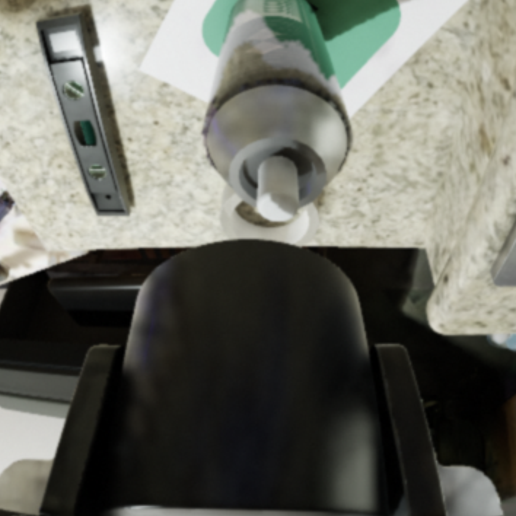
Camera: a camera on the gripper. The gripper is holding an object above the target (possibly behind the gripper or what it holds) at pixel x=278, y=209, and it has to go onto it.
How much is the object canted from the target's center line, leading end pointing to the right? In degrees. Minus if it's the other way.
-3
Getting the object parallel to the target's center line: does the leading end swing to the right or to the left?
right
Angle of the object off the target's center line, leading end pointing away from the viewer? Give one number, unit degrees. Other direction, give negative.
+6
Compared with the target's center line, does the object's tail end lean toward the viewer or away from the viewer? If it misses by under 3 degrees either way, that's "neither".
toward
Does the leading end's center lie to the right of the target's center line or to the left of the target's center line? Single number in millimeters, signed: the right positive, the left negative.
-7
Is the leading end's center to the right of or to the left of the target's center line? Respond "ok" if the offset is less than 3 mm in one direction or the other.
left
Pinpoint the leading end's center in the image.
(247, 321)
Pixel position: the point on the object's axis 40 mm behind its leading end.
(244, 497)
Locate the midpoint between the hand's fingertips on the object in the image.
(246, 364)
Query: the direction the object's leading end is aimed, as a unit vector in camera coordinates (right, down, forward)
[0.06, -0.77, 0.63]
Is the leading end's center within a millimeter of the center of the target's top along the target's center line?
no
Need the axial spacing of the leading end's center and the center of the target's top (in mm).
37 mm
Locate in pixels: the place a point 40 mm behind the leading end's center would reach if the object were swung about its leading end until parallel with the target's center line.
(231, 500)
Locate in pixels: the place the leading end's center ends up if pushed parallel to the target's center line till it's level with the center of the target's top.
(254, 209)
